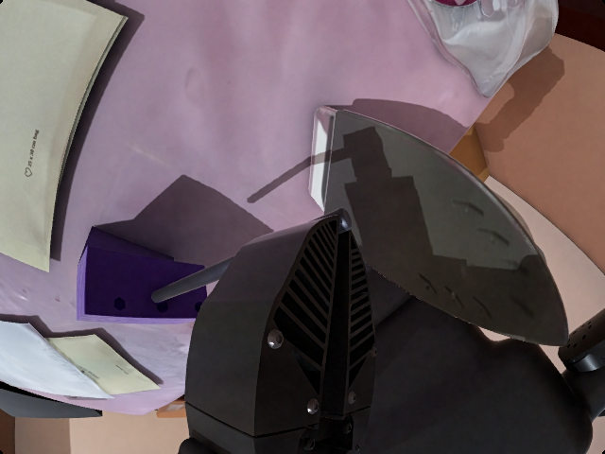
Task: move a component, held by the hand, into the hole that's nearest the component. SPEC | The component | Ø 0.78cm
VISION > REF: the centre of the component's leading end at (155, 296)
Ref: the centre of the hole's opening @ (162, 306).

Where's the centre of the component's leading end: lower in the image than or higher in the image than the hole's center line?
Higher

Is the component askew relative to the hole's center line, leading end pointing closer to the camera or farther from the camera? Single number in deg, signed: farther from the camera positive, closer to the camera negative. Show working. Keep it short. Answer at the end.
If it were straight, the component would be seen about 25° from end-on
It's seen about 26° from end-on
Its tail end leans 26 - 25 = 1° farther from the camera, so its leading end points closer to the camera
Answer: -1

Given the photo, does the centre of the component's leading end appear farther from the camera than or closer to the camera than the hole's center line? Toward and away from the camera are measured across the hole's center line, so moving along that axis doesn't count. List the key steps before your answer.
Leading end at (155, 296), hole at (162, 306)
Gap along the axis ≈ 8.9 mm
Pushed straight in, it lands at (151, 298)
Its miss has a component of 7.8 px closer to the camera
Scale that way ≈ 1.2 px/mm
Offset = 7.8 / 1.2 = 6.5 mm
Answer: Closer

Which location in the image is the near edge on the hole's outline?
(157, 308)

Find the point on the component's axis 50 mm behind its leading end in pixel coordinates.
(192, 282)

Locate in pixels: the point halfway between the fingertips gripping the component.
(310, 232)

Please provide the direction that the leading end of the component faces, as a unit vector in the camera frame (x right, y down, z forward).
[-0.81, 0.36, 0.47]

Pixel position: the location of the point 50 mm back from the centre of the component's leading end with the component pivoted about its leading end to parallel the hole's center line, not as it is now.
(191, 282)

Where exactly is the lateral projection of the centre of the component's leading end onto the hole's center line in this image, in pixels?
(167, 304)

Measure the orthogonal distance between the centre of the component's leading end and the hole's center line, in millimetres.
10.1 mm
